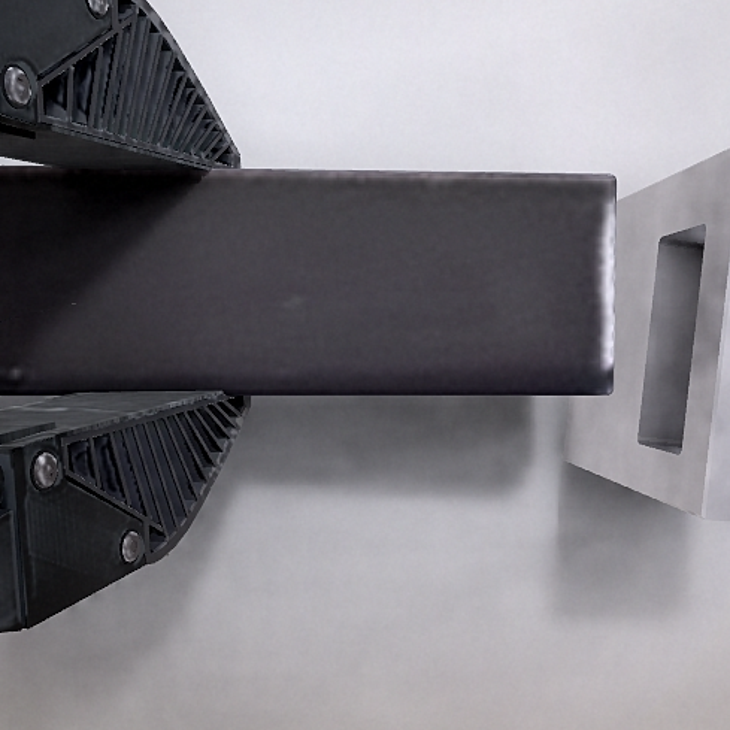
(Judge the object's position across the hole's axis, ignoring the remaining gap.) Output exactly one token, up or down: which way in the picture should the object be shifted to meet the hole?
down
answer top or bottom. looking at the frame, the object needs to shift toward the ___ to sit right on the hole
bottom
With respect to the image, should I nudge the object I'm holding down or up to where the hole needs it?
down
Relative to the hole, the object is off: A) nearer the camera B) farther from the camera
B
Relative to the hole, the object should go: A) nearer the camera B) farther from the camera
A
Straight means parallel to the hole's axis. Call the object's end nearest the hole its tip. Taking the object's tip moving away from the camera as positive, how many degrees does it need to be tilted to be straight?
11.9°
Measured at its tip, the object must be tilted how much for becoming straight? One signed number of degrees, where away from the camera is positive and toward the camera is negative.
+11.9°
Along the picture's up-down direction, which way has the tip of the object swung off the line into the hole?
Upward
